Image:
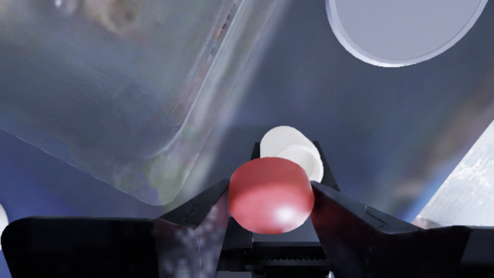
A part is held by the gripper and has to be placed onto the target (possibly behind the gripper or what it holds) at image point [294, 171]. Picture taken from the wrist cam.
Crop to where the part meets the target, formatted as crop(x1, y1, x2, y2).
crop(210, 90, 380, 260)
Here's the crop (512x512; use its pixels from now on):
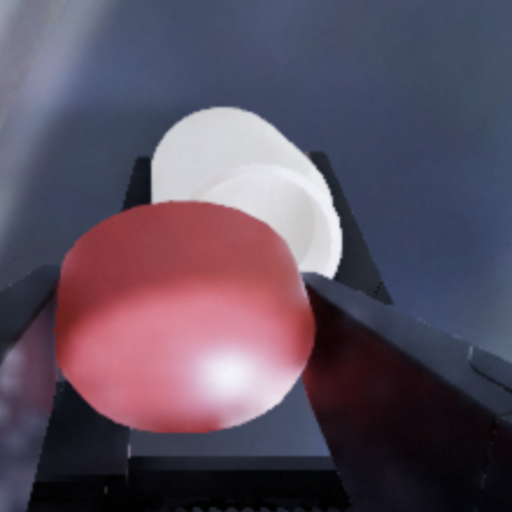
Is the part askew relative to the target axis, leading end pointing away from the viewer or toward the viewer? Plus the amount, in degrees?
Toward, 25 deg
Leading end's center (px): (176, 289)
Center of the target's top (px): (256, 245)
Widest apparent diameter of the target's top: 172 px
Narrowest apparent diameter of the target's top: 157 px
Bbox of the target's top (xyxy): [173, 165, 340, 322]
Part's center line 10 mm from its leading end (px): (181, 337)
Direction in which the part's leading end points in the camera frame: [0.01, -0.59, 0.80]
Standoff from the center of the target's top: 17 mm
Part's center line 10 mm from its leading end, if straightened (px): (180, 316)
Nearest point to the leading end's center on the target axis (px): (274, 281)
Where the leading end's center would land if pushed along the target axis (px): (172, 253)
